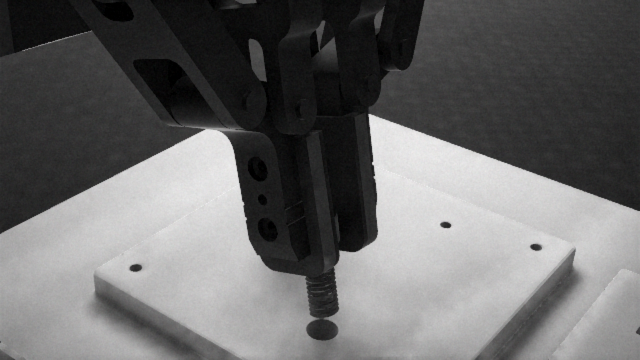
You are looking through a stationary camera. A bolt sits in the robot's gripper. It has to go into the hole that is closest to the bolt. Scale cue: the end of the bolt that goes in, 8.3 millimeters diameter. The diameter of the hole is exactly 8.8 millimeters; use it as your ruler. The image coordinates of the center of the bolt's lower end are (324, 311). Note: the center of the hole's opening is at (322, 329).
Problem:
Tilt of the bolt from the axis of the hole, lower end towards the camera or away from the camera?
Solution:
Towards

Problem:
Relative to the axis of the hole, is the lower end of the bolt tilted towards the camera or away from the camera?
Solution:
Towards

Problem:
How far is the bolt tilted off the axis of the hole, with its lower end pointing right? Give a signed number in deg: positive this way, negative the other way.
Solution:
9

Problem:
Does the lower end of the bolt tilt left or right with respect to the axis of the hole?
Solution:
Right

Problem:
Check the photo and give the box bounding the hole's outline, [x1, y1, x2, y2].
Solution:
[306, 319, 338, 340]

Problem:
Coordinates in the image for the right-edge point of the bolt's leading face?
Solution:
(339, 310)

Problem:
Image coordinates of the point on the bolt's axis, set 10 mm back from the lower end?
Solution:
(320, 278)

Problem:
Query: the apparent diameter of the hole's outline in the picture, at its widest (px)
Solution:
32 px

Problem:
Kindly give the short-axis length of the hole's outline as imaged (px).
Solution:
21 px

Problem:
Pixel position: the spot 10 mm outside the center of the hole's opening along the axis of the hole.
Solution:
(323, 301)

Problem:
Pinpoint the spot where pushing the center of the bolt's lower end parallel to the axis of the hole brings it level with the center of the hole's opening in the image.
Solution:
(323, 329)

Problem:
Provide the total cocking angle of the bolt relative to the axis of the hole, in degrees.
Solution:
17 deg
